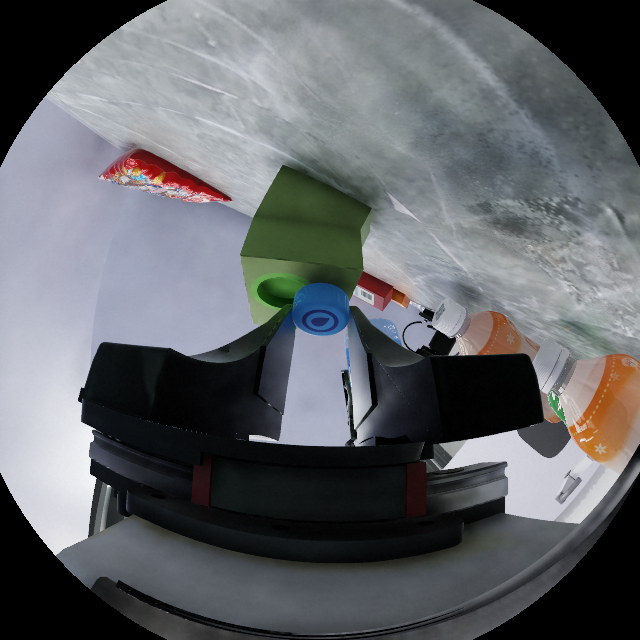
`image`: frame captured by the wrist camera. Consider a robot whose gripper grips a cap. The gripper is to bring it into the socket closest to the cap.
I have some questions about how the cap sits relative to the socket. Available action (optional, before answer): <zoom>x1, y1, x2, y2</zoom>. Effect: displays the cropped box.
<zoom>200, 190, 430, 420</zoom>
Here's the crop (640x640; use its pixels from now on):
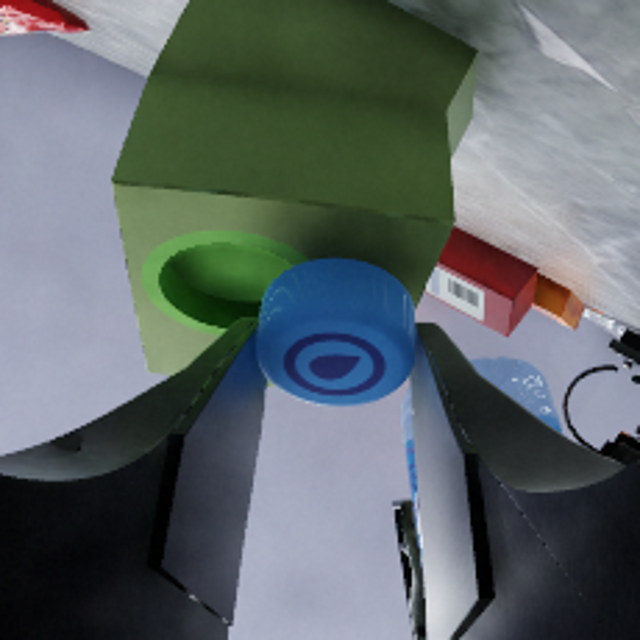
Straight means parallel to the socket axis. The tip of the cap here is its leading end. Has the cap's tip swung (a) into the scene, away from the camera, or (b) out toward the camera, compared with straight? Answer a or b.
a
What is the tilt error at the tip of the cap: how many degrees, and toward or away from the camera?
10° away from the camera
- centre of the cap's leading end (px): (337,314)
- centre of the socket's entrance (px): (234,290)
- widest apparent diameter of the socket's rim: 153 px
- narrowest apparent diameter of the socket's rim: 85 px
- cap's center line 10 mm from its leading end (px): (335,350)
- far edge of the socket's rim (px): (234,330)
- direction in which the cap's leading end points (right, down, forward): [0.05, -0.78, 0.62]
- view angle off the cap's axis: 48 degrees
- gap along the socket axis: 5.1 mm
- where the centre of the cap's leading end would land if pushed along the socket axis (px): (339,295)
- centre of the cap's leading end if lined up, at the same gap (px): (231,310)
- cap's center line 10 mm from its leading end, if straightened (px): (335,355)
